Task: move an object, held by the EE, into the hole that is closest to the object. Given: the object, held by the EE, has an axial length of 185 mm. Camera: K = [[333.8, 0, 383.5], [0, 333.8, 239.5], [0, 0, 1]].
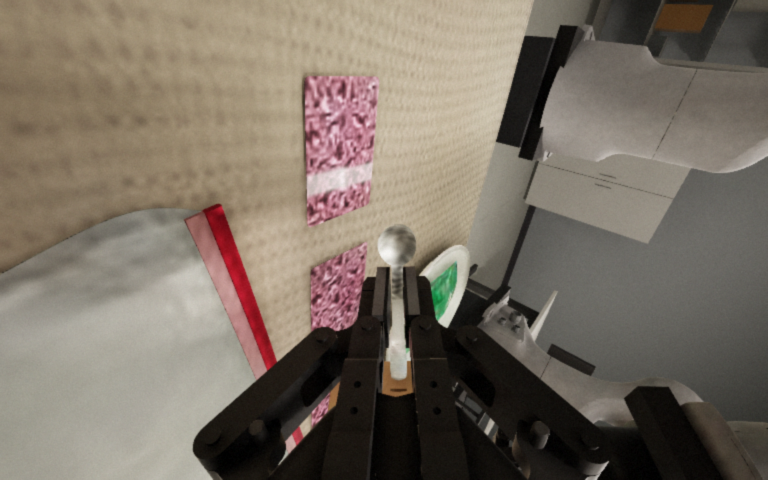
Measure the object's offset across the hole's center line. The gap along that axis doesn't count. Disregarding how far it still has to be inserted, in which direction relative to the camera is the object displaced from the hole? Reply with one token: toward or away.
away
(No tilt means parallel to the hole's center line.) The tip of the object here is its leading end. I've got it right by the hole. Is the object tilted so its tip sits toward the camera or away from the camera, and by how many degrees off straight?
Tip away from the camera, 7°
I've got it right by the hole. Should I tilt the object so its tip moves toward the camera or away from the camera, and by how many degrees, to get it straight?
Tip toward the camera, 7°
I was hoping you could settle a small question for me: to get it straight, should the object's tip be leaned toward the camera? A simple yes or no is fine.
Yes
